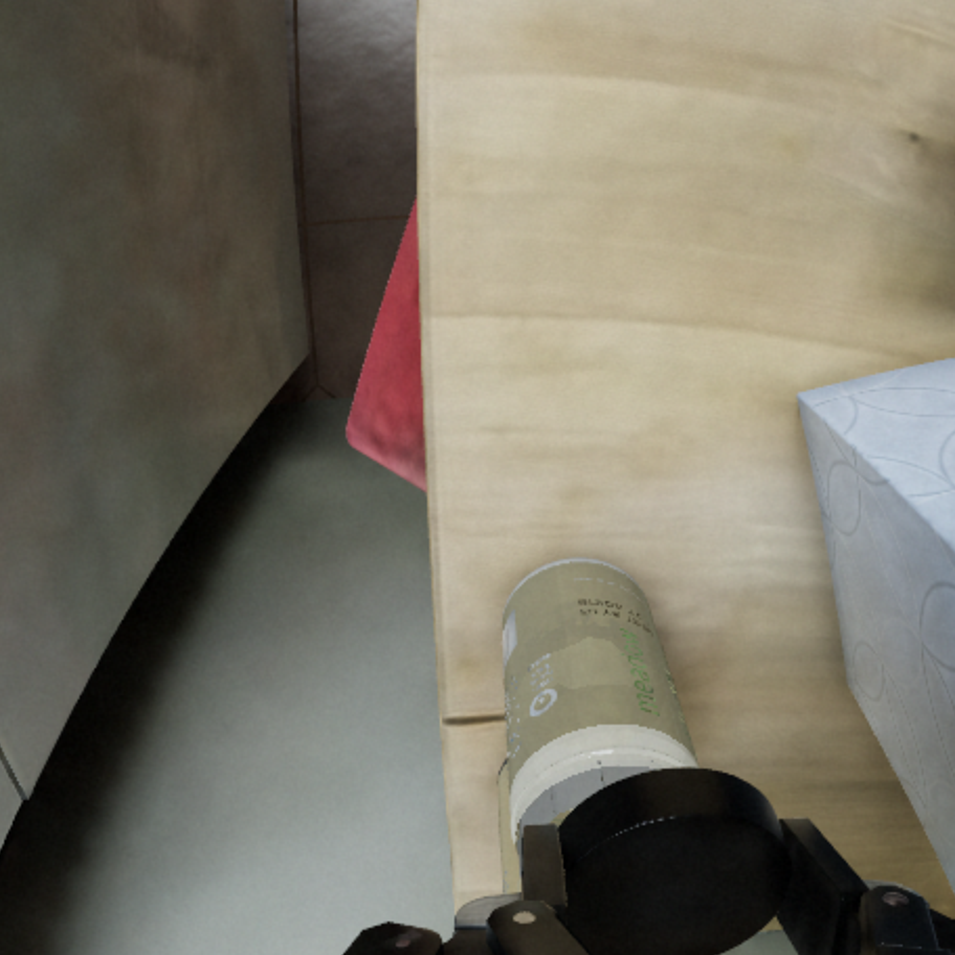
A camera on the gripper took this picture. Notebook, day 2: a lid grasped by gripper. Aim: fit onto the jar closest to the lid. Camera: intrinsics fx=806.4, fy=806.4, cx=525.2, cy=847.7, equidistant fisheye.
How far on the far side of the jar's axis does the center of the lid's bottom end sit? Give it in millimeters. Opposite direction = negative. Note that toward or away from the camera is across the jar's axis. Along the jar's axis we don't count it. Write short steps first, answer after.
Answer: Leading end at [664, 854], jar at [617, 860]
Gap along the axis ≈ 5.8 mm
Pushed straight on, it lands at [660, 834]
Its miss has a component of 17.7 px towards the camera
Scale that way ≈ 2.93 px/mm
Offset = 17.7 / 2.93 = 6.0 mm
So: -6.0

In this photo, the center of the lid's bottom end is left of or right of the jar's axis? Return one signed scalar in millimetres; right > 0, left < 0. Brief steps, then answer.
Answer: Leading end at [664, 854], jar at [617, 860]
Gap along the axis ≈ 5.8 mm
Pushed straight on, it lands at [660, 834]
Its miss has a component of 47.5 px right
Scale that way ≈ 4.5 px/mm
Offset = 47.5 / 4.5 = 10.6 mm
So: 10.6

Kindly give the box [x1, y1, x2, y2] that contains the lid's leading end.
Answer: [547, 766, 778, 925]

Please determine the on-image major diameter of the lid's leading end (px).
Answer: 235

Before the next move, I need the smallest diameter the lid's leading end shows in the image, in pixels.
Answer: 153

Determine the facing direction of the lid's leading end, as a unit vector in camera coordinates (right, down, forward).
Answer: [-0.06, -0.73, 0.68]

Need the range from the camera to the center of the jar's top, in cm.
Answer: 18.2 cm

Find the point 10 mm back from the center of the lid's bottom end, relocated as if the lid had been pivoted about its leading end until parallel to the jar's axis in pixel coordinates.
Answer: [672, 890]
